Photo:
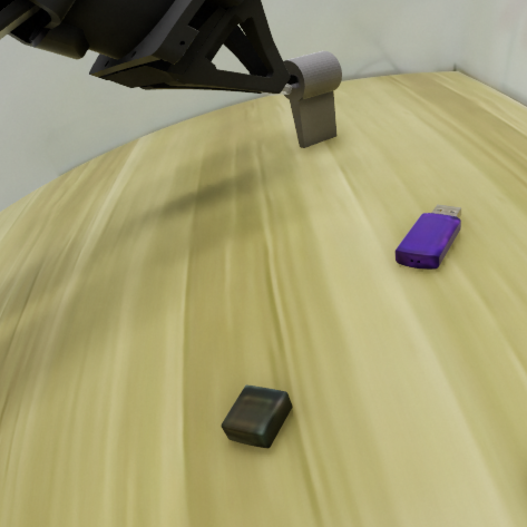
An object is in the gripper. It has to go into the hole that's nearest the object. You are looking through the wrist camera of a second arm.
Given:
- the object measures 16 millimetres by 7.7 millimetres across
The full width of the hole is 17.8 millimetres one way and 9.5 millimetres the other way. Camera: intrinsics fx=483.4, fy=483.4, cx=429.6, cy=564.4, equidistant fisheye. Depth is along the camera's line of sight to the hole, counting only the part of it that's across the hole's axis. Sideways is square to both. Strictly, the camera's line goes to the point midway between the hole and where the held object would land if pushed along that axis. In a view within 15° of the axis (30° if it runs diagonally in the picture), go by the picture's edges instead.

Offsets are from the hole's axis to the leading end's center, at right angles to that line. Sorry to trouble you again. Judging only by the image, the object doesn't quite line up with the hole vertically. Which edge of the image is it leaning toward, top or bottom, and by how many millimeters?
Bottom, 3.3 mm
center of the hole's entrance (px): (290, 81)
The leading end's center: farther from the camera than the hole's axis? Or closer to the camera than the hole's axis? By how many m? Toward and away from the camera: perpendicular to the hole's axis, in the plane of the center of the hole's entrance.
0.0016 m farther
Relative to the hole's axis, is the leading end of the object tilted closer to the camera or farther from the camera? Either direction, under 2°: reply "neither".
farther
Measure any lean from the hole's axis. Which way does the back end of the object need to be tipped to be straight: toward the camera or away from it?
The back end needs to be tipped away from the camera.
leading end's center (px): (285, 87)
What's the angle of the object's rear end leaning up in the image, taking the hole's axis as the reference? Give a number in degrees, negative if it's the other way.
14
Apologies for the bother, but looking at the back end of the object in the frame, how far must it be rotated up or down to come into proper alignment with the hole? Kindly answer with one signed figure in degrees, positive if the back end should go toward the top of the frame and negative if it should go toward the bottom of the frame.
-14°
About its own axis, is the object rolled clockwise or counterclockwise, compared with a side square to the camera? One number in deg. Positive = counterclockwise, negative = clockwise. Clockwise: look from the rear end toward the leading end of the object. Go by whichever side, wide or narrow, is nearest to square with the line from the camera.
-18
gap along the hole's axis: 0.0040 m
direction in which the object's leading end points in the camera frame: [0.61, -0.61, 0.51]
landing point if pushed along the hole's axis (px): (290, 85)
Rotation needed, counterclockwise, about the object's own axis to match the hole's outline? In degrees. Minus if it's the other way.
14
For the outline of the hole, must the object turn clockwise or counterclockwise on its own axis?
counterclockwise
